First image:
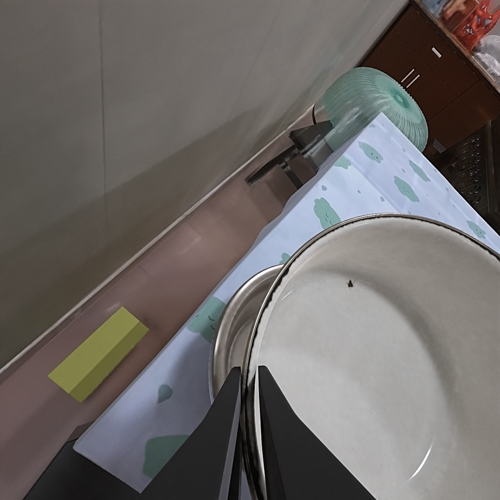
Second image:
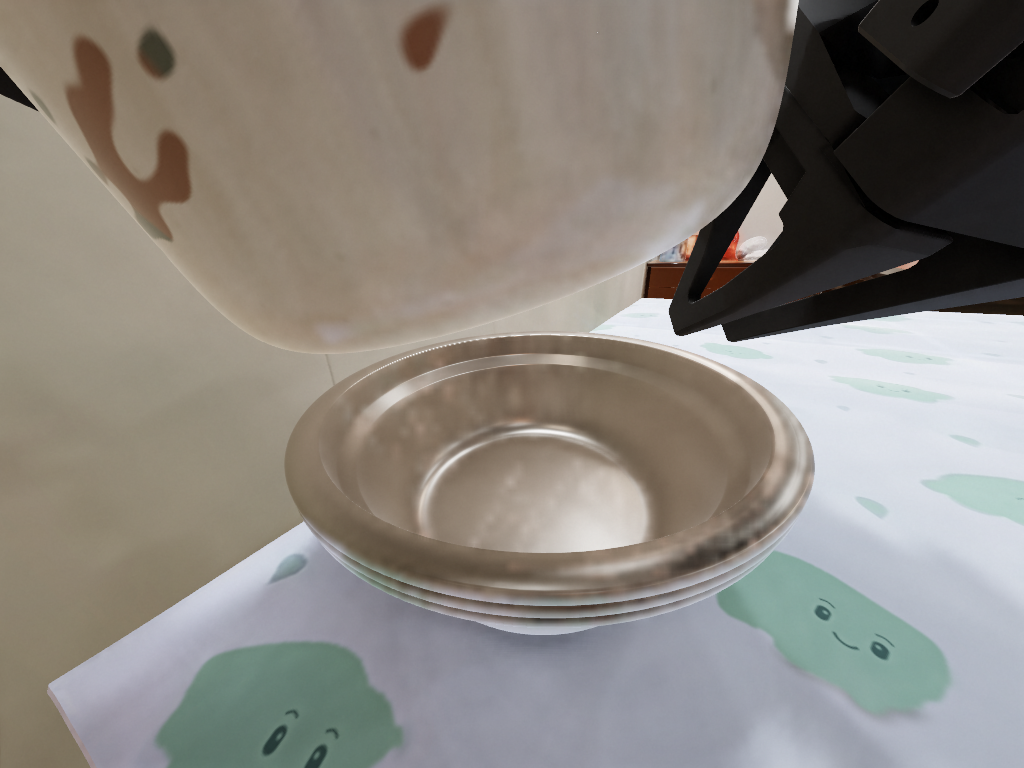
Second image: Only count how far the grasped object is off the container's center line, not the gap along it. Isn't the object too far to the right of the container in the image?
No

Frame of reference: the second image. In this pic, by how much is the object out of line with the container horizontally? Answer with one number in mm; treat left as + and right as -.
+12.6 mm

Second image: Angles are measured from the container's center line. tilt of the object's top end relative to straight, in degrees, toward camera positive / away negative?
+7.5°

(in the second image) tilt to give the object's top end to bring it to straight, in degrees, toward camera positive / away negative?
-7.5°

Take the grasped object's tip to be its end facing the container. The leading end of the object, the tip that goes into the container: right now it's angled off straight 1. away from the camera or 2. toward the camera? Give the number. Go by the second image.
1

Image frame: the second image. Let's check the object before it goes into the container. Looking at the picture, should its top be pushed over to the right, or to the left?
Right

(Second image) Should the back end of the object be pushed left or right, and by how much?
Right, 14.5°

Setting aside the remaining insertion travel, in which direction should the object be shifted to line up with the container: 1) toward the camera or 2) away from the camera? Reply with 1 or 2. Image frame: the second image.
2
